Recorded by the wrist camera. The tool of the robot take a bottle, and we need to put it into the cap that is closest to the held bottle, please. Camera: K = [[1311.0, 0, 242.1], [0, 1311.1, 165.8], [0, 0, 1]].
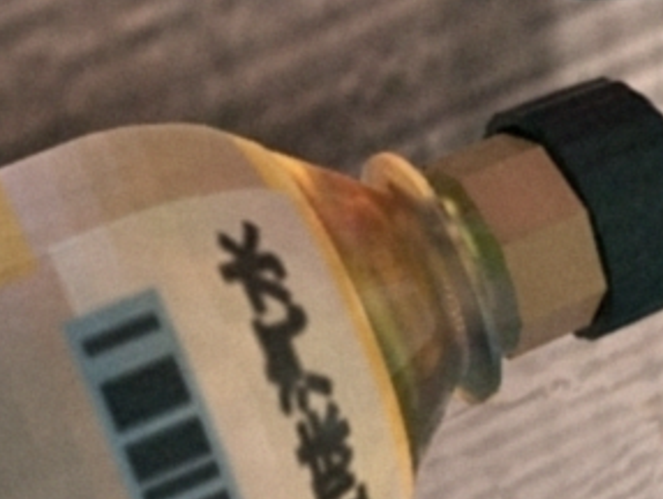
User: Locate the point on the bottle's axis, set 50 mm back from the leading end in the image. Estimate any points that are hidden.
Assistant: x=181, y=383
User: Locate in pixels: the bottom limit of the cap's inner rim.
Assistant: x=586, y=326
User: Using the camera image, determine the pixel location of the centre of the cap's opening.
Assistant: x=543, y=225
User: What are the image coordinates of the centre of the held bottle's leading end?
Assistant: x=545, y=227
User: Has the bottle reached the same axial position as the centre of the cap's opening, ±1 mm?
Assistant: yes
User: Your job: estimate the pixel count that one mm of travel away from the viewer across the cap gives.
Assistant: 3.0
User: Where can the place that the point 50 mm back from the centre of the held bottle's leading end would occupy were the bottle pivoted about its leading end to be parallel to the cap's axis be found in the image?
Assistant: x=177, y=376
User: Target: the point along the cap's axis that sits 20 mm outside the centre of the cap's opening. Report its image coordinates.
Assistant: x=403, y=282
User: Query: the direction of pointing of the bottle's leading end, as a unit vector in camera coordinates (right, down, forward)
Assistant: [0.91, -0.36, 0.21]
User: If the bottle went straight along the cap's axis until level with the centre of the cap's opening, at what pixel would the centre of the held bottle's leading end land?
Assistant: x=550, y=225
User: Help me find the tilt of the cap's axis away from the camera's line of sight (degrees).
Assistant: 68 degrees
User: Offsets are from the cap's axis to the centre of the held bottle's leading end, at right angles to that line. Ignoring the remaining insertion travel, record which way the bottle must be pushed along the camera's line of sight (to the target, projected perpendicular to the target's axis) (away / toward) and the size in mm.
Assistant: Away, 2.4 mm
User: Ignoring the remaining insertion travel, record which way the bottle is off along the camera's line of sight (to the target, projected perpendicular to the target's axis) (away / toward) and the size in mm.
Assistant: Toward, 2.4 mm
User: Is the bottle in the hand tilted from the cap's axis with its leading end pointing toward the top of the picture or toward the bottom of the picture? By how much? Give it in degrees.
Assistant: up, 1 degree
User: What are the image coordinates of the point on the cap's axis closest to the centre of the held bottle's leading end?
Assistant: x=537, y=228
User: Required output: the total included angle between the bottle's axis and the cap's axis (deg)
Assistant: 2 degrees
